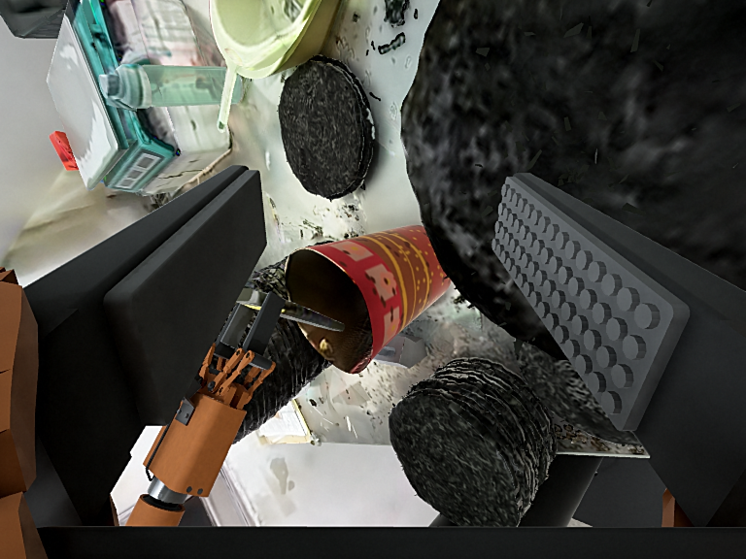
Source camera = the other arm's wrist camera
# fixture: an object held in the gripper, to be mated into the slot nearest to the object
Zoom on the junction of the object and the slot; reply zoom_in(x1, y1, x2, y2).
zoom_in(280, 270, 460, 450)
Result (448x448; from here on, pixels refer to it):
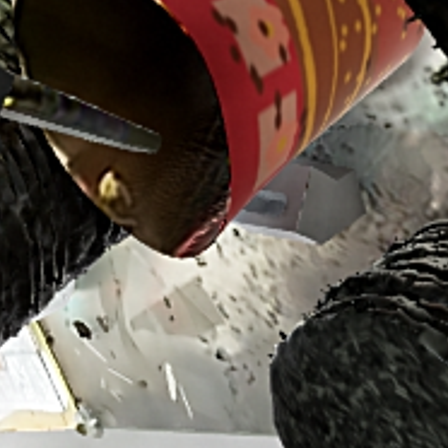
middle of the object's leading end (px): (143, 142)
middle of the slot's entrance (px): (262, 202)
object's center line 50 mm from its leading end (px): (75, 119)
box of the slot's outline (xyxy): [240, 188, 285, 216]

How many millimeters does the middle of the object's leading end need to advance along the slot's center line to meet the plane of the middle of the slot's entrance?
Unclear at this size: about 126 to 194 mm. A closer look would help.
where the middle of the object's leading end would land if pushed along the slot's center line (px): (277, 207)
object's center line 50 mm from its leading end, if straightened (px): (81, 111)

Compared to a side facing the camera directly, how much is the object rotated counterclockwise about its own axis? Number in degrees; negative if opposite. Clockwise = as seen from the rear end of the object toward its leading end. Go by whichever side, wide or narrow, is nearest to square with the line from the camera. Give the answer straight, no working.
9

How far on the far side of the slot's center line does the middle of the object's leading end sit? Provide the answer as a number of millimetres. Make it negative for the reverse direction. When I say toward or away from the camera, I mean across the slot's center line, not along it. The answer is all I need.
-12.6

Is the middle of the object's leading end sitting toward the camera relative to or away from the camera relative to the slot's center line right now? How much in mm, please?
toward, 12.6 mm

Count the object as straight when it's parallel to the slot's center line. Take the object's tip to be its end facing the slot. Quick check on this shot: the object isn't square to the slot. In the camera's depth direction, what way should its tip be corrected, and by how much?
Away from the camera, 2°

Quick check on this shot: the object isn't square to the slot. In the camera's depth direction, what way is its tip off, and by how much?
Toward the camera, 2°

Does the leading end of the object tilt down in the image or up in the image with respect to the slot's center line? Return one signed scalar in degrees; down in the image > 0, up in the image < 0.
-5

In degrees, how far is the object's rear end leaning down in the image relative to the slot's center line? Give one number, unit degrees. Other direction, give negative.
5
